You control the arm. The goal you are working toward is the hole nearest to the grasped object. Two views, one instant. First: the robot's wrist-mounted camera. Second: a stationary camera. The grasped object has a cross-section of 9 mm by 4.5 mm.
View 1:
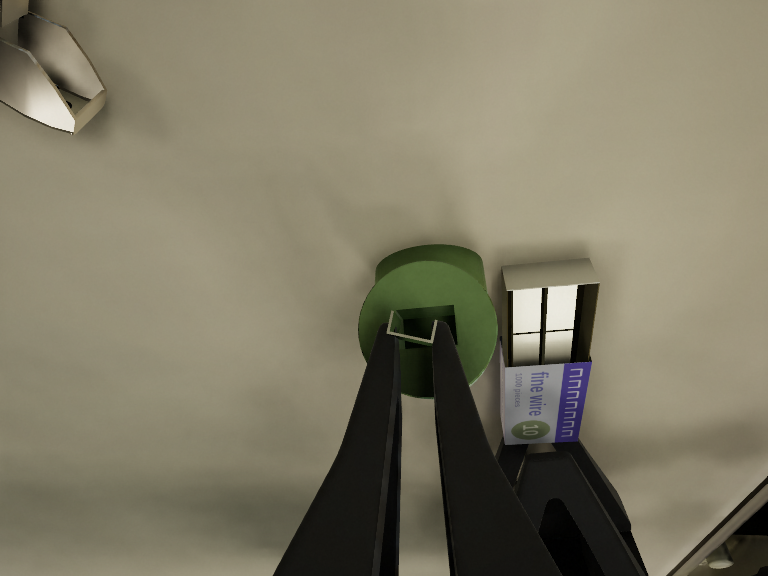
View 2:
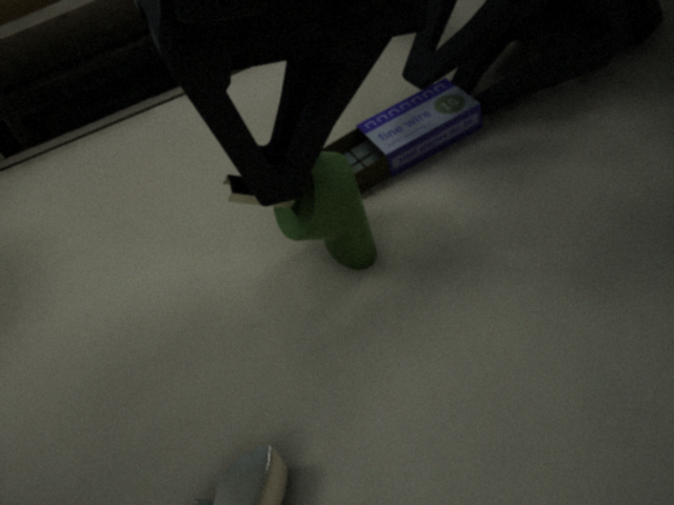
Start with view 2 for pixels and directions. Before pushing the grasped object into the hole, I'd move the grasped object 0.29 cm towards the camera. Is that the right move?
Not yet. That move goes the wrong way. Tilt the grasped object's rear end 6 deg down in the image, pivoting on its leading end. Roll it 17 deg counterclockwise, as seen from its rear end. Move the grasped object 0.29 cm away from the camera. Then push it straight in.
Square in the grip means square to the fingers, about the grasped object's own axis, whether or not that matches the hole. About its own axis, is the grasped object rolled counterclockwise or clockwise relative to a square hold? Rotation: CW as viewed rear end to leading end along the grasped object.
clockwise
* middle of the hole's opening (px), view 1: [426, 327]
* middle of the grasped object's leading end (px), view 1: [415, 333]
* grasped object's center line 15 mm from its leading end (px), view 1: [413, 329]
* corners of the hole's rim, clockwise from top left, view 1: [395, 310], [453, 304], [457, 344], [398, 349]
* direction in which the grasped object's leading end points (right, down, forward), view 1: [0.09, 0.14, 0.99]
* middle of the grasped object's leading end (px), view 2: [290, 195]
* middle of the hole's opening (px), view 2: [292, 195]
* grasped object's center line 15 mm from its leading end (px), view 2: [253, 191]
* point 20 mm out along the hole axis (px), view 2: [244, 196]
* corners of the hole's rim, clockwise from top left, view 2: [288, 175], [303, 194], [297, 217], [282, 197]
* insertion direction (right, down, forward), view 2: [0.84, -0.05, 0.53]
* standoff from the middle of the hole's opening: 0.26 cm
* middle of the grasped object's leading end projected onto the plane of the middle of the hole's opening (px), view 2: [296, 195]
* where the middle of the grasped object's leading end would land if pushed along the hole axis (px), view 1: [416, 334]
